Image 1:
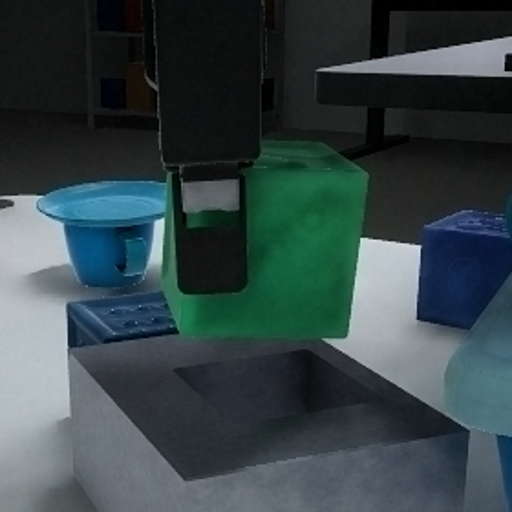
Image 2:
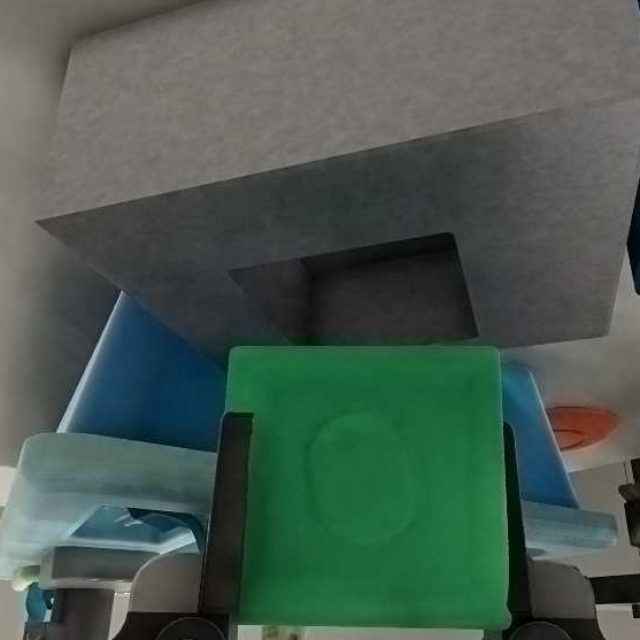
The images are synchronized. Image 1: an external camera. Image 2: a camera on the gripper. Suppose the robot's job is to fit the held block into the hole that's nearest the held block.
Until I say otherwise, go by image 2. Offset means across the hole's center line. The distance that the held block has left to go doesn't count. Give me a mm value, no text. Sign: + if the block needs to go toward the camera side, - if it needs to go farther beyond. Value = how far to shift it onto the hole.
-8.8
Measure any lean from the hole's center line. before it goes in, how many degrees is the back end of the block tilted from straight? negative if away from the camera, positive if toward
-4°
